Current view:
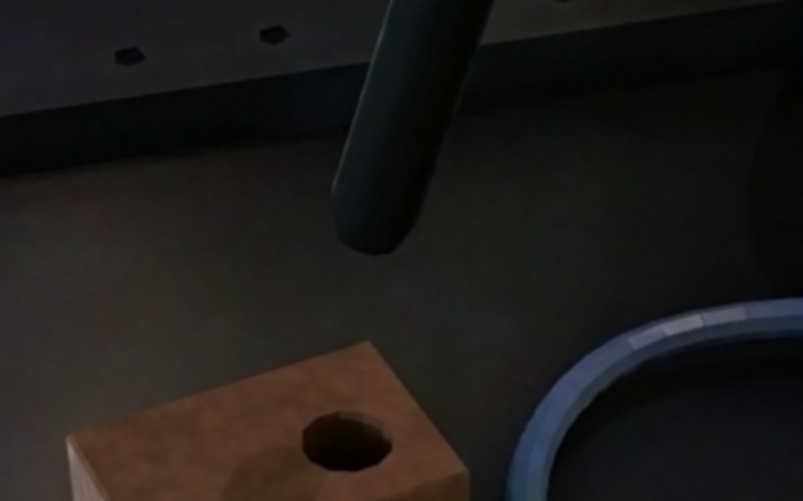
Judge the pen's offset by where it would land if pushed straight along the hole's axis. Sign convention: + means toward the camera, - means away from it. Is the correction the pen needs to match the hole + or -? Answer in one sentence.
The correction is +.
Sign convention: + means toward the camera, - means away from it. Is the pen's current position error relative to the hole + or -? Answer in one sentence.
The error is -.
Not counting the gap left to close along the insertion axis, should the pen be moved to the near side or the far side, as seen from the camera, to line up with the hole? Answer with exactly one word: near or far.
near
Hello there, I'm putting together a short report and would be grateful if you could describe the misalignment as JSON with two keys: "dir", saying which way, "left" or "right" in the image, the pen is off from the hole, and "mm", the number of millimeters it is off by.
{"dir": "right", "mm": 3.2}
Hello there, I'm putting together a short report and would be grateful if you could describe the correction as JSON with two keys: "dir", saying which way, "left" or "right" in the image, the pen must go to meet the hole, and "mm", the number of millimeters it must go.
{"dir": "left", "mm": 3.2}
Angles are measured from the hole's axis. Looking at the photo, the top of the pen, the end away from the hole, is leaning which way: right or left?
right
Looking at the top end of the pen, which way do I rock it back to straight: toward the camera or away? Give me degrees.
Away from the camera, 5°
